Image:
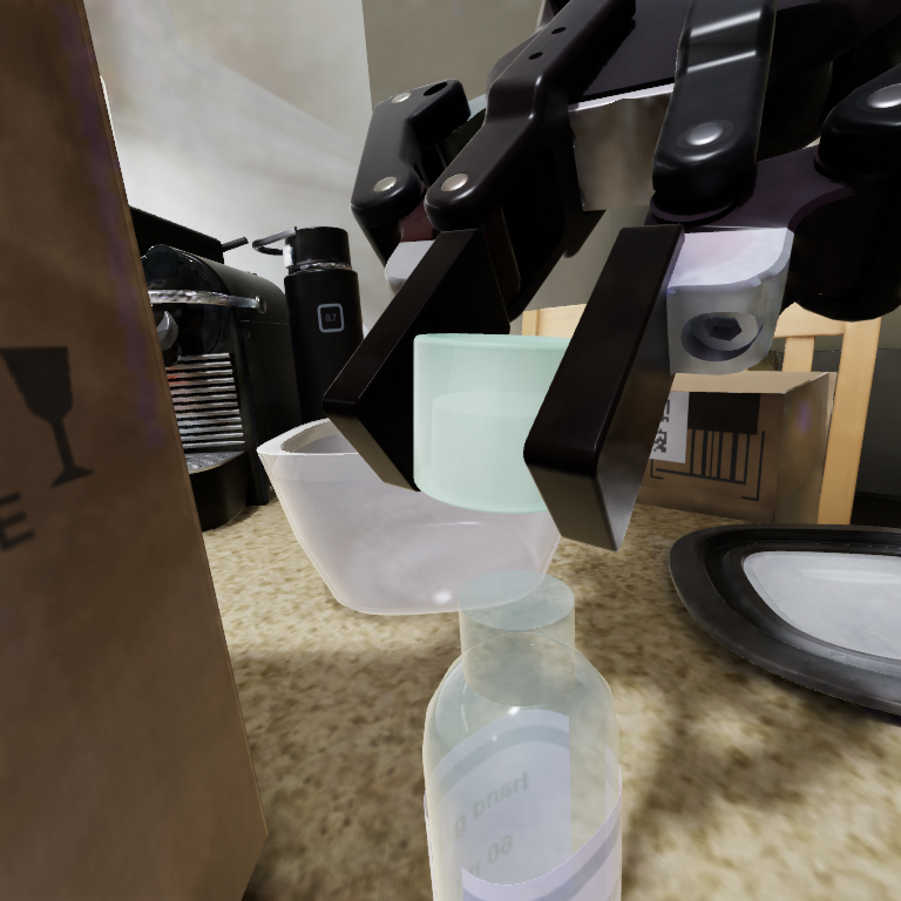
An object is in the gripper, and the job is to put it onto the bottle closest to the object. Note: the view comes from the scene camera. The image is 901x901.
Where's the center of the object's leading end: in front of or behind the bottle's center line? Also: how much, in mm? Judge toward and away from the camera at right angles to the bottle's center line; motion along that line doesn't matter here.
in front, 5 mm
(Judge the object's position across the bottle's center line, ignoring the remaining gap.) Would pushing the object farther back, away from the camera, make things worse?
No
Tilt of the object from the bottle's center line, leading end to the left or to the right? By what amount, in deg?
left, 6.0°
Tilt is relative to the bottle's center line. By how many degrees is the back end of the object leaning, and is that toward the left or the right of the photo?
6.0°, toward the right.
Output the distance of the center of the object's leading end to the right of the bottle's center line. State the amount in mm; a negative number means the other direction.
-2
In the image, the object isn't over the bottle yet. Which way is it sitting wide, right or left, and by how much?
Left, 2 mm
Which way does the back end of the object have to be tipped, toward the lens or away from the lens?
Away from the lens
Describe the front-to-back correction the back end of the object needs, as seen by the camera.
Leaning away from the camera
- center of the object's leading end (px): x=498, y=482
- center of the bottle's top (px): x=515, y=596
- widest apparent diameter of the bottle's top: 116 px
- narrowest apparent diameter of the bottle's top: 61 px
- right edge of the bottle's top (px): x=574, y=595
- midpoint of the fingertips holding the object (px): x=466, y=472
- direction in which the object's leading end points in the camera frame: [-0.03, 0.96, 0.27]
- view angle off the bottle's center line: 60.2°
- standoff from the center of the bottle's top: 21 mm
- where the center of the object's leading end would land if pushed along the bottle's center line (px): x=504, y=614
